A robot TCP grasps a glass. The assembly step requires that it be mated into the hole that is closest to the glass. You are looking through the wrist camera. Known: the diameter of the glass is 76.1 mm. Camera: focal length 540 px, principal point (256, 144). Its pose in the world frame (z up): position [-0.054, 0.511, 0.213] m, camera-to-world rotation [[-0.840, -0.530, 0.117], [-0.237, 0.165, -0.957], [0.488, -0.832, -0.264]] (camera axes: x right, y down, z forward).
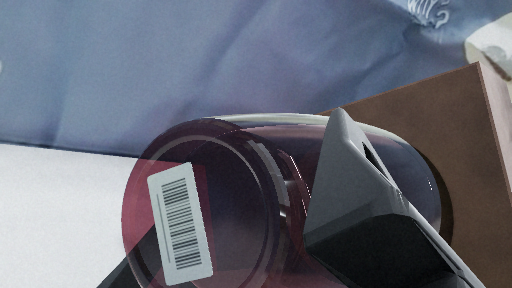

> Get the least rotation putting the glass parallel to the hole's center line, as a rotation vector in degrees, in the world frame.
[-3, 1, -7]
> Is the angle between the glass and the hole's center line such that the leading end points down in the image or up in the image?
up
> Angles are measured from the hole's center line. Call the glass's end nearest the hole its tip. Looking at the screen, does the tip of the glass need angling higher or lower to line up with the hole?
Lower
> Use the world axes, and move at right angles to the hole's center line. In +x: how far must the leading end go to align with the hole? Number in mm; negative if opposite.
-2.9
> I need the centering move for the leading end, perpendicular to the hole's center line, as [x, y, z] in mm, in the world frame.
[-2.9, 1.5, -2.6]
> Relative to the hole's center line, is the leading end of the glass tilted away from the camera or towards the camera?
away
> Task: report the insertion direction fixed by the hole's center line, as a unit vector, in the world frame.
[-0.46, -0.89, 0.00]
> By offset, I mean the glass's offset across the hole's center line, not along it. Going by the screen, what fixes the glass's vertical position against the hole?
Bring it lower
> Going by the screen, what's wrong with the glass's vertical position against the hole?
It's high
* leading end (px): (354, 208)
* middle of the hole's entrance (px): (369, 217)
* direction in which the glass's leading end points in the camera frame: [0.50, 0.08, 0.86]
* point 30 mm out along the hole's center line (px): (338, 217)
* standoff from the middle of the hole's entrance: 12.8 mm
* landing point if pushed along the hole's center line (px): (367, 208)
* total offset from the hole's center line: 4.2 mm
